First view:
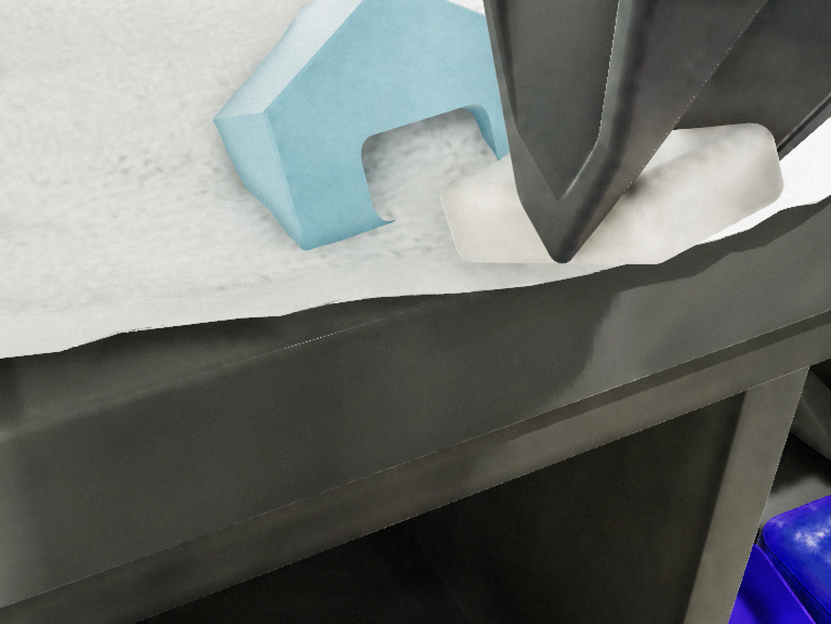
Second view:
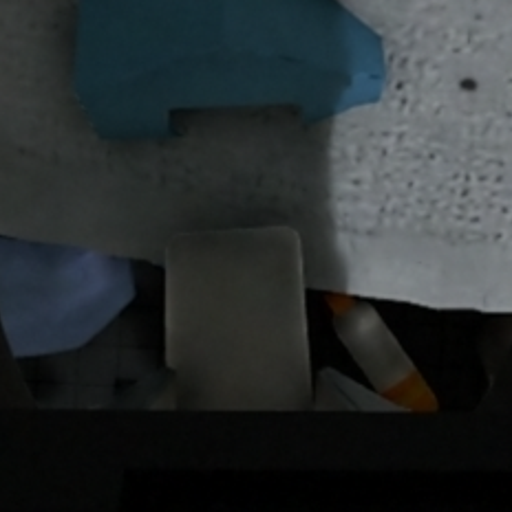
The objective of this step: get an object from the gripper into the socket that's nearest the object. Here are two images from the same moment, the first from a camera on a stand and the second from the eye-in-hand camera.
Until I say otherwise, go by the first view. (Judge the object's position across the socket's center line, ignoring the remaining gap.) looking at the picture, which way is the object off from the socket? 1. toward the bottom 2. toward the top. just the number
1

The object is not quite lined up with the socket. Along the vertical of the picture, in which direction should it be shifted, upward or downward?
Upward

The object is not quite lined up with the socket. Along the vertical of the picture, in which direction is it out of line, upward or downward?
Downward

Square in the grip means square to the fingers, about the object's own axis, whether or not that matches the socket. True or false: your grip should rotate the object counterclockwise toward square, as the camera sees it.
False

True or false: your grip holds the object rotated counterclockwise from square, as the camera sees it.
True

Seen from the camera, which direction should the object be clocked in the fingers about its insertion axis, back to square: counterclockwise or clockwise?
clockwise

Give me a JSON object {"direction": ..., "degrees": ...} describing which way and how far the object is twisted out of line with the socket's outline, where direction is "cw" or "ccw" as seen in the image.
{"direction": "ccw", "degrees": 3}

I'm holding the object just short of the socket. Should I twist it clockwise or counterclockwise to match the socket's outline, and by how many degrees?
Clockwise, 3 degrees.

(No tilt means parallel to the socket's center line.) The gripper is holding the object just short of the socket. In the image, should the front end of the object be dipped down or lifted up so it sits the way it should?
up

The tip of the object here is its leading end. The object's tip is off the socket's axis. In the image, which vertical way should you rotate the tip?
Up

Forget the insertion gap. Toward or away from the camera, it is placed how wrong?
Too far away from the camera

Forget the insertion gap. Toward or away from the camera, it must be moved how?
Toward the camera
